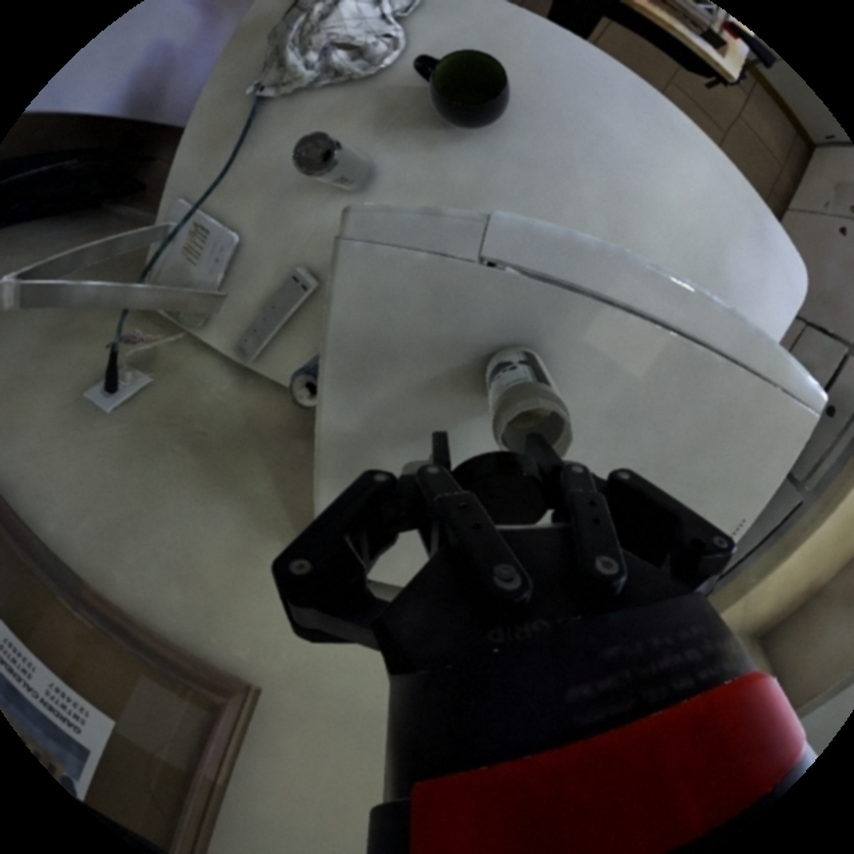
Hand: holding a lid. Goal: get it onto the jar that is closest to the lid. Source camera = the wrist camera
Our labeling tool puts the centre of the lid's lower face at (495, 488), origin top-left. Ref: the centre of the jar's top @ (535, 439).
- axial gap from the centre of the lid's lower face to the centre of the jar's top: 32 mm
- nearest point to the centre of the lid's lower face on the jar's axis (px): (546, 479)
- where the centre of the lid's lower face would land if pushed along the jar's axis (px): (491, 447)
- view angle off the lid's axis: 49.9°
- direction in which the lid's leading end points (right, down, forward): [0.01, -0.63, 0.78]

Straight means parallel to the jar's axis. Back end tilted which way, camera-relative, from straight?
Away from the camera.

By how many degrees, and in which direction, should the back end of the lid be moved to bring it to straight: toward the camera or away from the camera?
9.6°, toward the camera
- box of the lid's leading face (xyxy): [443, 450, 545, 519]
